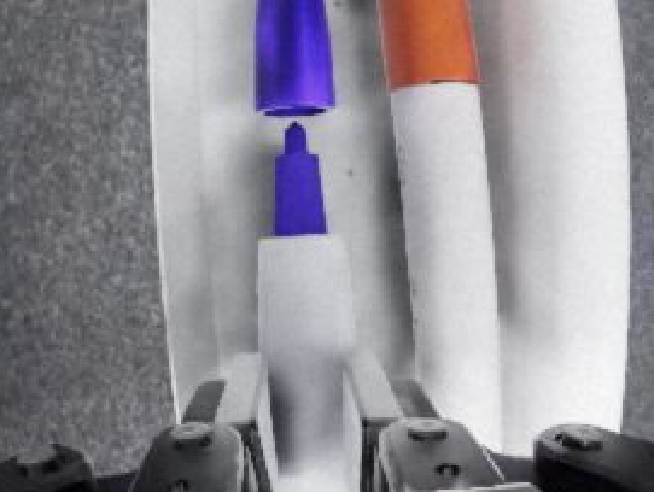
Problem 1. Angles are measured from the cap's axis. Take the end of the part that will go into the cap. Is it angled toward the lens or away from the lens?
Away from the lens

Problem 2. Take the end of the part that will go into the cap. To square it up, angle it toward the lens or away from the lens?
Toward the lens

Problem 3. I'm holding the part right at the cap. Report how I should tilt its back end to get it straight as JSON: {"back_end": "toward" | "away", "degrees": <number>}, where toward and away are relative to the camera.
{"back_end": "away", "degrees": 6}
